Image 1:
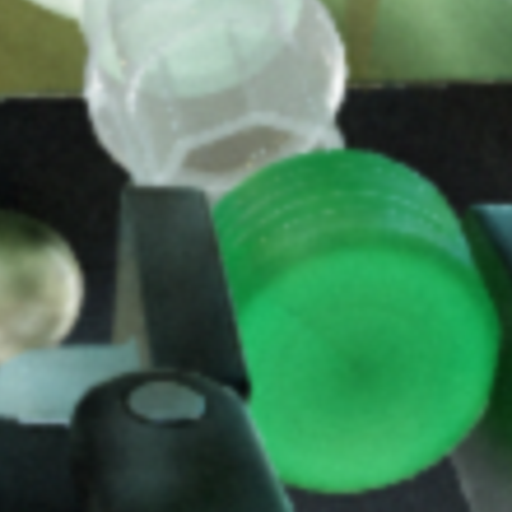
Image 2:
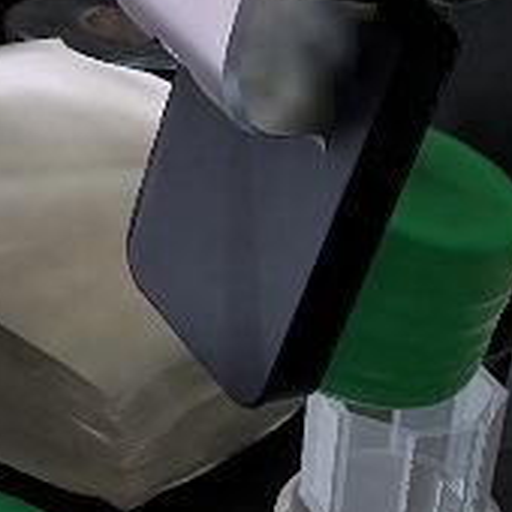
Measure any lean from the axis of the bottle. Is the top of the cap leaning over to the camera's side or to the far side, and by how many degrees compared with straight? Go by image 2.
To the camera's side, 6 degrees.
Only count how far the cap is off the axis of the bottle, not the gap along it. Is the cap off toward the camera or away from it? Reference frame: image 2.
toward
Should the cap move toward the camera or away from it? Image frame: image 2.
away
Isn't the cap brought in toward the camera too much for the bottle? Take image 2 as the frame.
Yes
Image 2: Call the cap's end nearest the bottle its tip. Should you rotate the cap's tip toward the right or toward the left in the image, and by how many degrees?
Toward the right, 14°
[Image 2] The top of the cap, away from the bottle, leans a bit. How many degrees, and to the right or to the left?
14° to the right
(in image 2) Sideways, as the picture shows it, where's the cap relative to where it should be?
Too far left
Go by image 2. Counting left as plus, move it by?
-7 mm
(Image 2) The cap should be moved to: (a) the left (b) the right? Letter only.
b
